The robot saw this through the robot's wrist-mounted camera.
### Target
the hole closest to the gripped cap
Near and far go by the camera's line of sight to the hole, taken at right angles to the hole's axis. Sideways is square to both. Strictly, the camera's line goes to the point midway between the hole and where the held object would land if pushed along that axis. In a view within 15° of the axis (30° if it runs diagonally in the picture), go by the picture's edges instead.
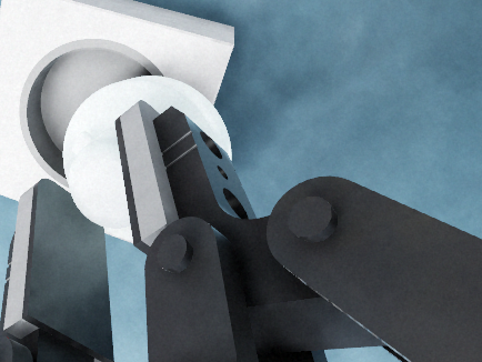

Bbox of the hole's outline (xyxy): [27, 47, 170, 189]
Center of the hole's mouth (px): [95, 121]

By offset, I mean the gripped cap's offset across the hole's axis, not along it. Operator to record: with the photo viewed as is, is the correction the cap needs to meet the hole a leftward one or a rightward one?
Leftward

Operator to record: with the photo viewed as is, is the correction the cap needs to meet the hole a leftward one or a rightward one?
Leftward
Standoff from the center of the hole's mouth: 6 mm
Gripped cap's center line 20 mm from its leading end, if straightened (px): [140, 180]
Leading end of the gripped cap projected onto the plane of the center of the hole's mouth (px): [155, 144]

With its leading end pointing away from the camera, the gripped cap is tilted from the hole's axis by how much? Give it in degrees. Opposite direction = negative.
3

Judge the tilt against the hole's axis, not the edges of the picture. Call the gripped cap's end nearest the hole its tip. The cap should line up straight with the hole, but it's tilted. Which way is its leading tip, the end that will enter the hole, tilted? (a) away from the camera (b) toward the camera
a
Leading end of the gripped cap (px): [152, 151]
